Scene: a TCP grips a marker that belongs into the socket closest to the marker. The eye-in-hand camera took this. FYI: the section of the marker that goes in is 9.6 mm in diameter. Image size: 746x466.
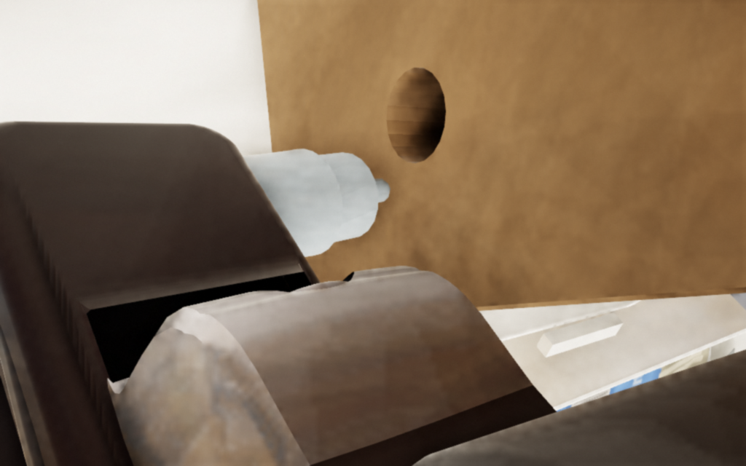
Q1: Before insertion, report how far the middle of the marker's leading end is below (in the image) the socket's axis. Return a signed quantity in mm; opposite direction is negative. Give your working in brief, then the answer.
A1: Leading end at (386, 189), socket at (414, 115)
Gap along the axis ≈ 2.2 mm
Pushed straight in, it lands at (401, 188)
Its miss has a component of 73.6 px toward the bottom of the picture
Scale that way ≈ 8.53 px/mm
Offset = 73.6 / 8.53 = 8.6 mm
Final answer: 8.6
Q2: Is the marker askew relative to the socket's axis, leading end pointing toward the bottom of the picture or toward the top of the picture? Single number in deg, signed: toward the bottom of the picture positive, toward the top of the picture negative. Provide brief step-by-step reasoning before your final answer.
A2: Leading end at (386, 189)
10 mm back along its center line: (324, 199)
If it were straight, that would be at (313, 189)
The difference has a component of 8.2 px toward the bottom of the picture
At about 9.11 px/mm, that's 8.2 / 9.11 = 0.9 mm
Its rear end leans asin(0.9 / 10) = 5° that way, so its leading end points toward the top of the picture
Final answer: -5
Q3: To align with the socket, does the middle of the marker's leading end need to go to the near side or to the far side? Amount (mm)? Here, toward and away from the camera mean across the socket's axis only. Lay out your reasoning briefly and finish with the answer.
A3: Leading end at (386, 189), socket at (414, 115)
Gap along the axis ≈ 2.2 mm
Pushed straight in, it lands at (401, 188)
Its miss has a component of 11.4 px to the far side
Scale that way ≈ 5.22 px/mm
Offset = 11.4 / 5.22 = 2.2 mm
Final answer: near side, 2.2 mm
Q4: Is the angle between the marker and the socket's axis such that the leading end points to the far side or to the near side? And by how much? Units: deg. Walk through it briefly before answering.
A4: Leading end at (386, 189)
10 mm back along its center line: (324, 199)
If it were straight, that would be at (313, 189)
The difference has a component of 9.6 px to the near side
At about 4.81 px/mm, that's 9.6 / 4.81 = 2.0 mm
Its rear end leans asin(2.0 / 10) = 12° that way, so its leading end points to the far side
Final answer: far side, 12°
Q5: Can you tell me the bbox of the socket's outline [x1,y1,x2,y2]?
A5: [386, 67, 445, 163]
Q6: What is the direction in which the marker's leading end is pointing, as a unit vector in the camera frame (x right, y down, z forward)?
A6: [0.68, -0.15, 0.72]
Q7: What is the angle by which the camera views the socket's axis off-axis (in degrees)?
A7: 52°
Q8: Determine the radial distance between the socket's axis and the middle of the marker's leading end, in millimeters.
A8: 8.9 mm
